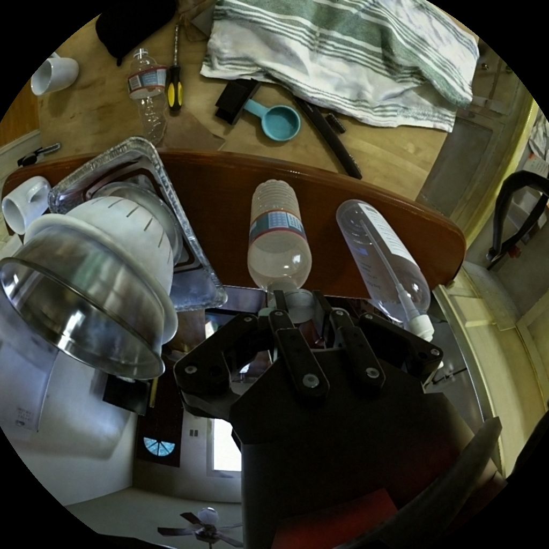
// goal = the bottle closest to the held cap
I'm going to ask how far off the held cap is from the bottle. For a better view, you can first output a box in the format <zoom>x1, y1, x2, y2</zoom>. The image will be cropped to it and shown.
<zoom>250, 240, 350, 340</zoom>
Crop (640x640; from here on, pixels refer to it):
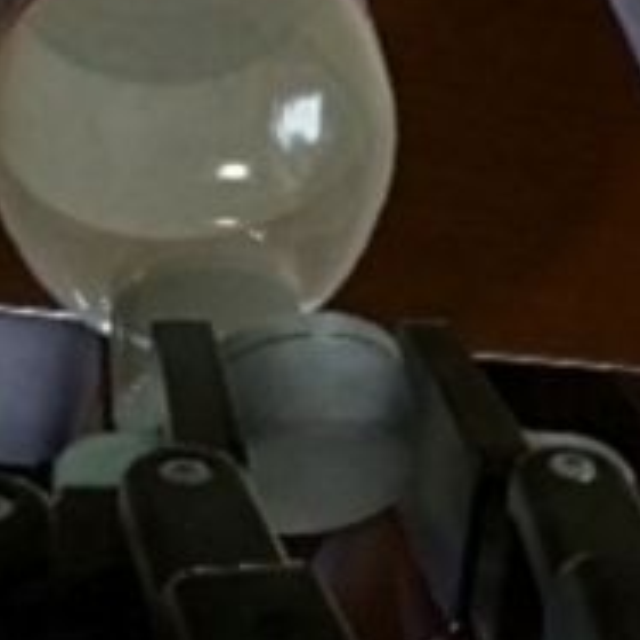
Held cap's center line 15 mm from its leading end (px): (313, 478)
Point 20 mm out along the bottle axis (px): (224, 544)
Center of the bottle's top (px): (213, 411)
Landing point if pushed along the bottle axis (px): (296, 366)
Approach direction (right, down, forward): [-0.04, -0.72, 0.69]
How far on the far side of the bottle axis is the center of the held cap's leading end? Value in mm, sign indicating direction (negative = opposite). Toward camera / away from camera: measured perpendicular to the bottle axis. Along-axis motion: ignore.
-7.5
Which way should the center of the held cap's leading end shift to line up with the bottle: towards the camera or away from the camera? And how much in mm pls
Away, 7.5 mm
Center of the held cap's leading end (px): (297, 378)
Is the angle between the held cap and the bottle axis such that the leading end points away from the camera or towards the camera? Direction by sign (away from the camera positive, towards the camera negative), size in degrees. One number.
1
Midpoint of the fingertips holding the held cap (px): (296, 385)
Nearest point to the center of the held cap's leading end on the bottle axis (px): (214, 422)
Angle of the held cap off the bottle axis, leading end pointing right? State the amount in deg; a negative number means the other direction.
-1
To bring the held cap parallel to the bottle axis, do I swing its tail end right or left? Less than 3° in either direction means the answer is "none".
none
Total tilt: 1°
